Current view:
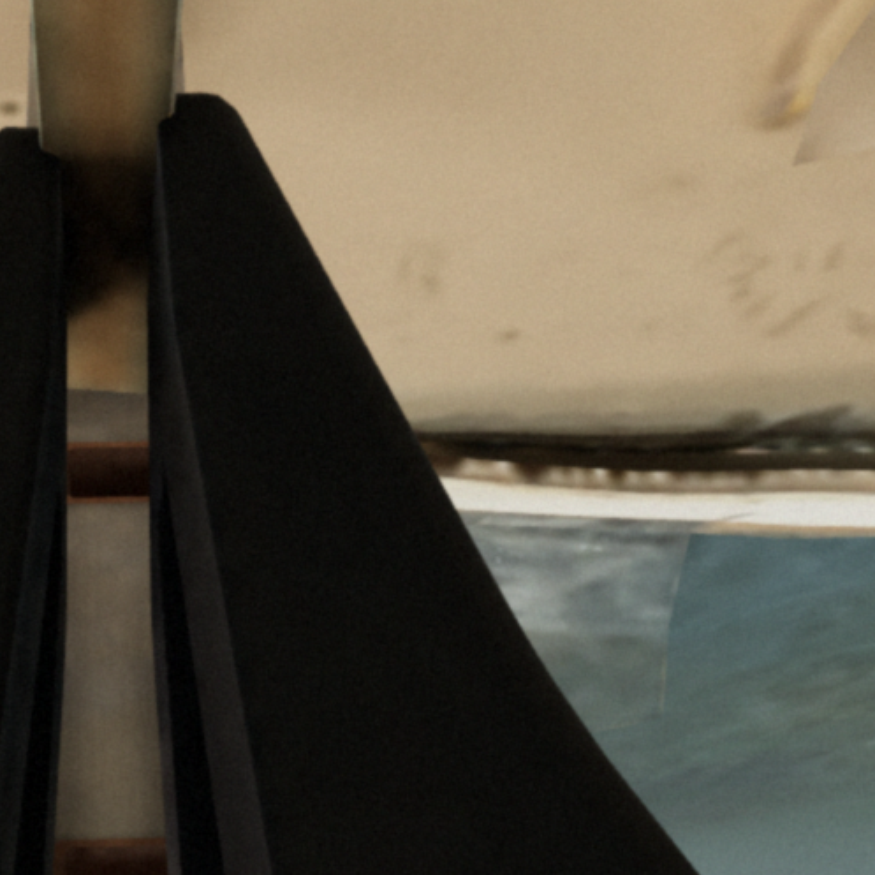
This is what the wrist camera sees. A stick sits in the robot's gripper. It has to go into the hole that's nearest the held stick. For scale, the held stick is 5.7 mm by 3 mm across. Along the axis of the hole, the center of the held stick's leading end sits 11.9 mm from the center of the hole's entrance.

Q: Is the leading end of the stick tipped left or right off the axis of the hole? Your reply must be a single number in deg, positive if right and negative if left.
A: -1

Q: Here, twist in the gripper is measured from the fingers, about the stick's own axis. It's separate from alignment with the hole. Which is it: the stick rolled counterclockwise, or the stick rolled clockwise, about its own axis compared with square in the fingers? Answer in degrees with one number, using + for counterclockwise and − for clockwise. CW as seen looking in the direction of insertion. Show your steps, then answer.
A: Across its leading end, its midline runs from (57,367) to (154,375)
Square in the fingers, that would run from (57,371) to (154,371)
So it's rolled about 5° clockwise
So: -5

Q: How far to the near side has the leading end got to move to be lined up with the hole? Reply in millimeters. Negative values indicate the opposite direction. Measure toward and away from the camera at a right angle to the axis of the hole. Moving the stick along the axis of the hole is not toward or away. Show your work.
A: Leading end at (105,371), hole at (112,471)
Gap along the axis ≈ 11.9 mm
Pushed straight in, it lands at (108,469)
Its miss has a component of 3.0 px to the far side
Scale that way ≈ 13.57 px/mm
Offset = 3.0 / 13.57 = 0.2 mm
So: 0.2

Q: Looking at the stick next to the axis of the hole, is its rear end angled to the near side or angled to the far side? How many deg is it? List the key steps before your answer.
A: If it were straight, the stick would be seen about 32° from end-on
It's seen about 25° from end-on
Its rear end leans 32 - 25 = 7° to the near side, so its leading end points to the far side
So: Near side, 7°

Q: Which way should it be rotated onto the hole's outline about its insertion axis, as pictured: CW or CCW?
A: CCW

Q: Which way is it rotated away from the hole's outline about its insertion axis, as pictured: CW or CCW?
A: CW
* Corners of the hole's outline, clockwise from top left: (64,448), (160,446), (162,496), (63,498)
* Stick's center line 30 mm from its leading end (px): (107,55)
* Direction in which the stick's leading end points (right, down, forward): [-0.03, 0.49, 0.87]
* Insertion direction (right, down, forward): [-0.01, 0.60, 0.80]
